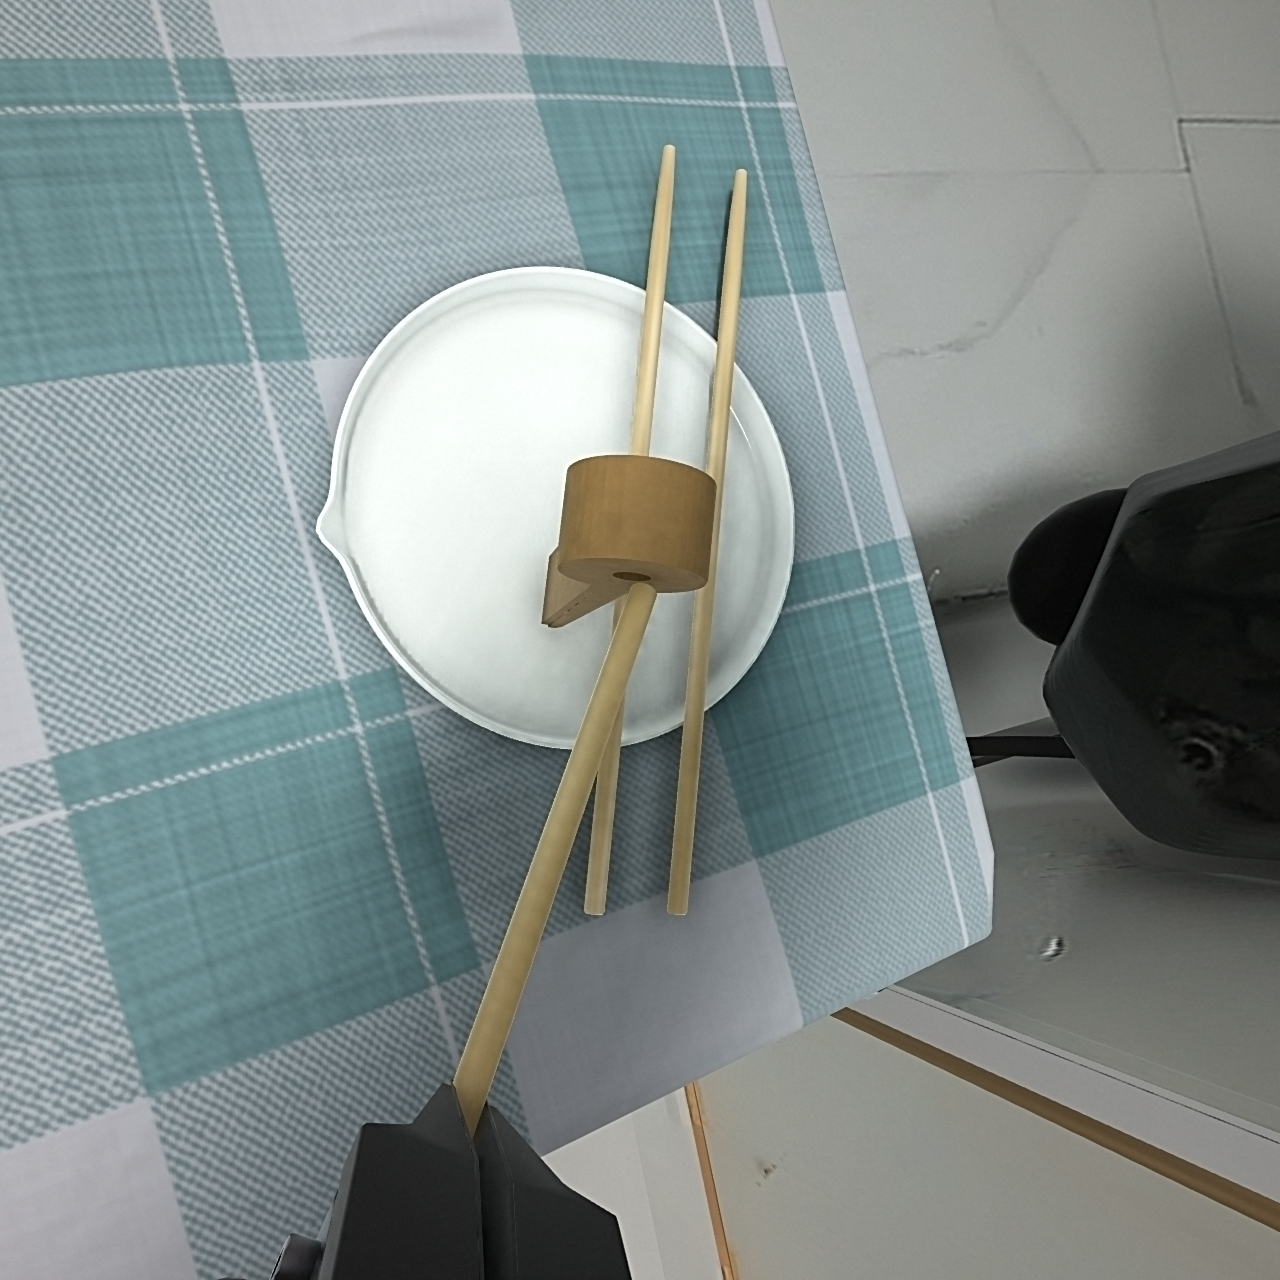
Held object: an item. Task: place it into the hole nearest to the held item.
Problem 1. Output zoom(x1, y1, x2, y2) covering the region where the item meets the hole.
zoom(550, 530, 720, 700)
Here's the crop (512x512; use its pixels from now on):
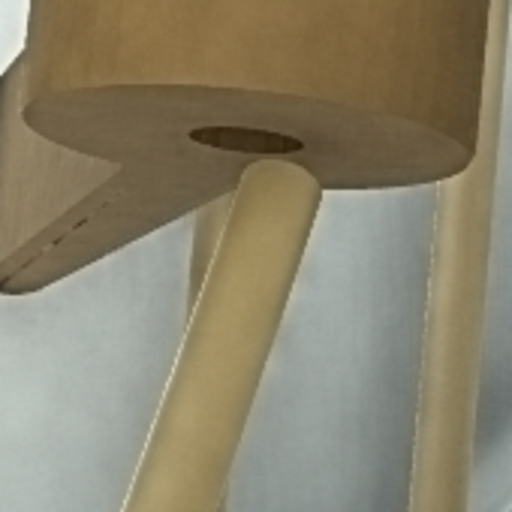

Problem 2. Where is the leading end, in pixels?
(284, 179)

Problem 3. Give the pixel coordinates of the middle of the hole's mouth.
(246, 140)

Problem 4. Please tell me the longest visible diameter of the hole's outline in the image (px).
115

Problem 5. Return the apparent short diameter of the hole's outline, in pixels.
24

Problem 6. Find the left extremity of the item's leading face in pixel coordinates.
(244, 168)

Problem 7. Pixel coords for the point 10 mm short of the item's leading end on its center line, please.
(238, 313)

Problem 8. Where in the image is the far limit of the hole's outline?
(245, 152)

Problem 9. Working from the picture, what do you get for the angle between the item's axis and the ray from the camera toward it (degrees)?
55.8

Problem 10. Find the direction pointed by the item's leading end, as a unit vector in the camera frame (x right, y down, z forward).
[0.27, -0.81, 0.52]

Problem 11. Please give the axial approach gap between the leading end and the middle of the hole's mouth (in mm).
2

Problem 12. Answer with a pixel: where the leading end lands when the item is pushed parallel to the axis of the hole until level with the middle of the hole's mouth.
(288, 145)

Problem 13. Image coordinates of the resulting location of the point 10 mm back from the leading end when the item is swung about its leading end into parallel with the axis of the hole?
(268, 343)

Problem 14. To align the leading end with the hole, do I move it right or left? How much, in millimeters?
3 mm left

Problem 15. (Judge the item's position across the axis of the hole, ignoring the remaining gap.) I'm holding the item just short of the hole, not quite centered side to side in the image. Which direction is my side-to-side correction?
Leftward.

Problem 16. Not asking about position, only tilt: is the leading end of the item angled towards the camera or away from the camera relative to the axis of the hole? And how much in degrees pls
23.4° away

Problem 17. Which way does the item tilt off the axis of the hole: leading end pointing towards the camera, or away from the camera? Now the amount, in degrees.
23.4° away

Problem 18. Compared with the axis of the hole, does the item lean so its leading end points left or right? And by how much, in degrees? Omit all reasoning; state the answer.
11.2° right

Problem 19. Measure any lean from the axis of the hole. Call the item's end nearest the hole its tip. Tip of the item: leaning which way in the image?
Right

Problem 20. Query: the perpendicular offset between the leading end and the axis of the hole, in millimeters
3
